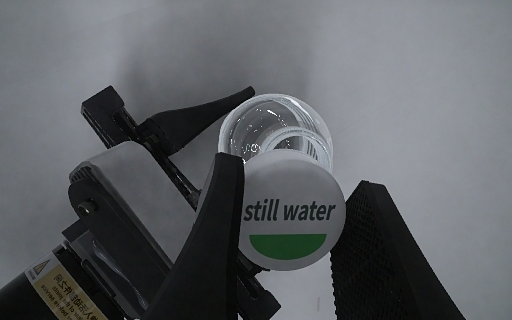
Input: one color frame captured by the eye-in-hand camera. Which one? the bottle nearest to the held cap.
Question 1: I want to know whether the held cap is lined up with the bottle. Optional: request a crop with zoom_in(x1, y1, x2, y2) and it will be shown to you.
zoom_in(110, 80, 350, 320)
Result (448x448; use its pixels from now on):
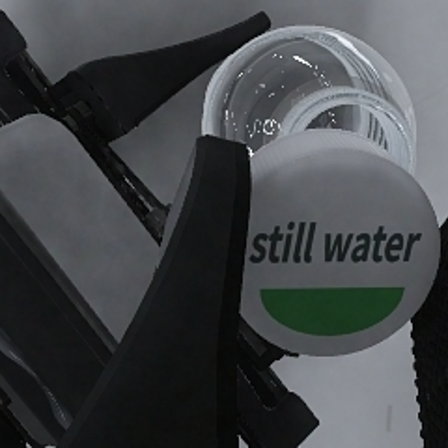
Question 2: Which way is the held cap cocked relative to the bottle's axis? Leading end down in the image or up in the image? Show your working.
Leading end at (318, 228)
10 mm back along its center line: (332, 253)
If it were straight, that would be at (326, 242)
The difference has a component of 10.8 px down in the image
At about 7.05 px/mm, that's 10.8 / 7.05 = 1.5 mm
Its back end leans asin(1.5 / 10) = 9° that way, so its leading end points up in the image
=> Up
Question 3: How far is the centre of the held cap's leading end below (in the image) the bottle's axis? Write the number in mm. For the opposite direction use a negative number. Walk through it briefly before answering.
Leading end at (318, 228), bottle at (351, 160)
Gap along the axis ≈ 35.2 mm
Pushed straight on, it lands at (296, 193)
Its miss has a component of 33.3 px down in the image
Scale that way ≈ 5.14 px/mm
Offset = 33.3 / 5.14 = 6.5 mm
=> 6.5
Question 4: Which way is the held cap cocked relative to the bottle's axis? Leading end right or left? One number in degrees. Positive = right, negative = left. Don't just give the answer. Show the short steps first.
Leading end at (318, 228)
10 mm back along its center line: (332, 253)
If it were straight, that would be at (326, 242)
The difference has a component of 5.9 px right
At about 7.12 px/mm, that's 5.9 / 7.12 = 0.8 mm
Its back end leans asin(0.8 / 10) = 5° that way, so its leading end points left
=> -5
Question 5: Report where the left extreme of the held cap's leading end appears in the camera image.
(214, 233)
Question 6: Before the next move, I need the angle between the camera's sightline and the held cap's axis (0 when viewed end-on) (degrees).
23 degrees
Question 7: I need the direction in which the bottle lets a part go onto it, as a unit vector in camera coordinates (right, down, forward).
[-0.07, -0.10, 0.99]
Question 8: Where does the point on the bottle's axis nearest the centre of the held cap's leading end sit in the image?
(389, 185)
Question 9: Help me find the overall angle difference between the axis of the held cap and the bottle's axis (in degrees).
10 degrees
